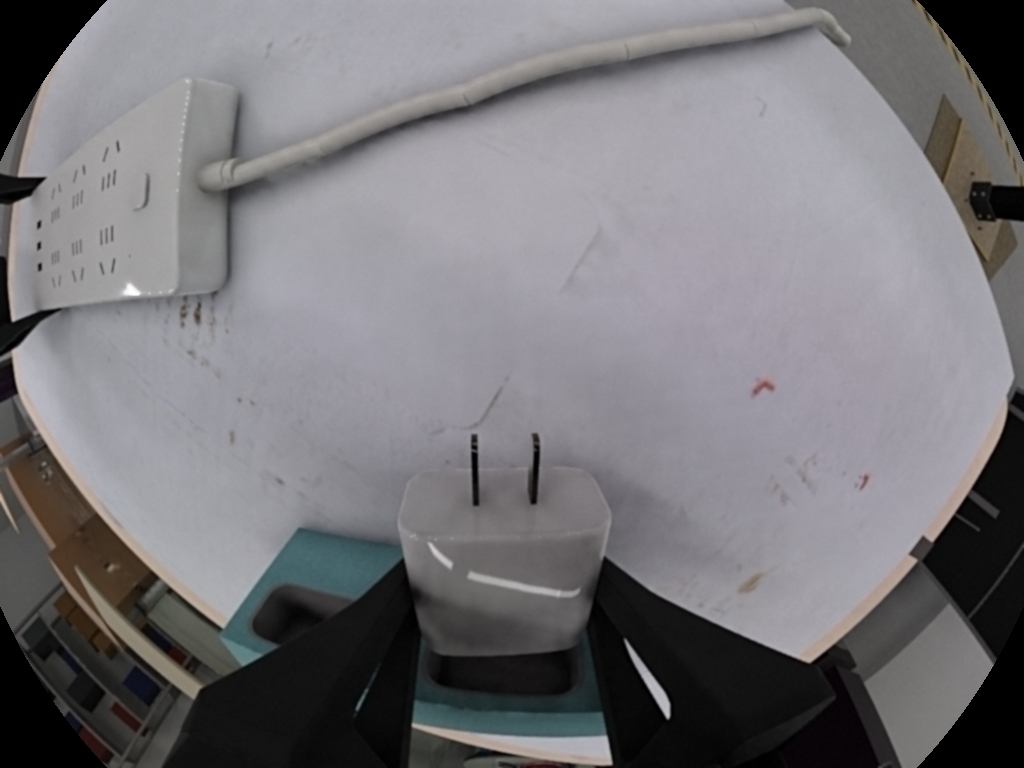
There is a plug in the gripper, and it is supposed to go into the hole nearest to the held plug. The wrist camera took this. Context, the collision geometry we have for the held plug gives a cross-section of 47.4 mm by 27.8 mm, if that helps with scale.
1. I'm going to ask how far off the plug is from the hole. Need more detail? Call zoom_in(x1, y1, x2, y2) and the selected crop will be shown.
zoom_in(340, 330, 690, 680)
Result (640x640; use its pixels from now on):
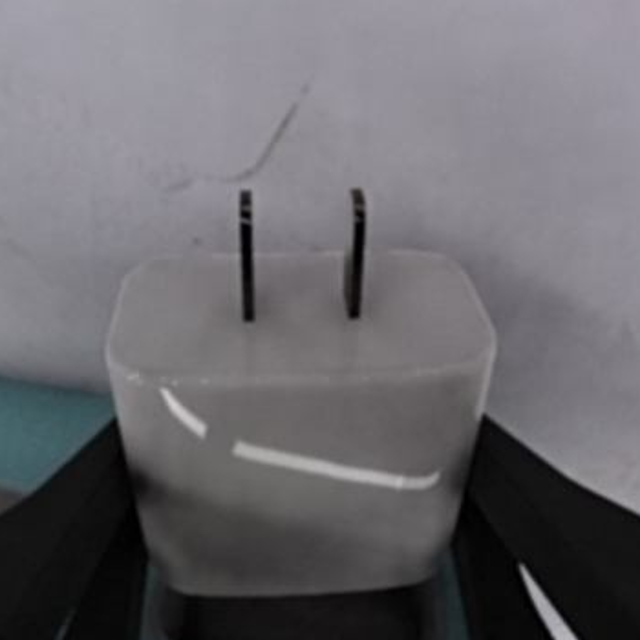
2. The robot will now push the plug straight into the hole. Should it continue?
Not yet. Roll the plug 8.8° clockwise, as seen from its back end. Move the plug 2.6 mm nearer to the camera. Then guide it straight in.
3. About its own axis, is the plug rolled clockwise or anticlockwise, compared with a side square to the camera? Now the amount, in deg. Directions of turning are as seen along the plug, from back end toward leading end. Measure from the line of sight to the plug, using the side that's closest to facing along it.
anticlockwise, 4.1°
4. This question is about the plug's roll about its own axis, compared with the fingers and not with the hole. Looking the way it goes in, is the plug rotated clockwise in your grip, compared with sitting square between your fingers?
No
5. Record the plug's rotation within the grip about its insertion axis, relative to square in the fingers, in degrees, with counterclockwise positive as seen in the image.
+1.7°
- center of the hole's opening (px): (299, 596)
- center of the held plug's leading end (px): (297, 532)
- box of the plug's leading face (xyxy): [151, 466, 451, 599]
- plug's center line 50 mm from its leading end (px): (300, 297)
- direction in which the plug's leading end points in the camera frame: [-0.02, 0.95, 0.32]
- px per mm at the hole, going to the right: 5.5
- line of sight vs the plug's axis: 35.7°
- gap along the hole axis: 18.1 mm
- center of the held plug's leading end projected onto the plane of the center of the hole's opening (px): (298, 585)
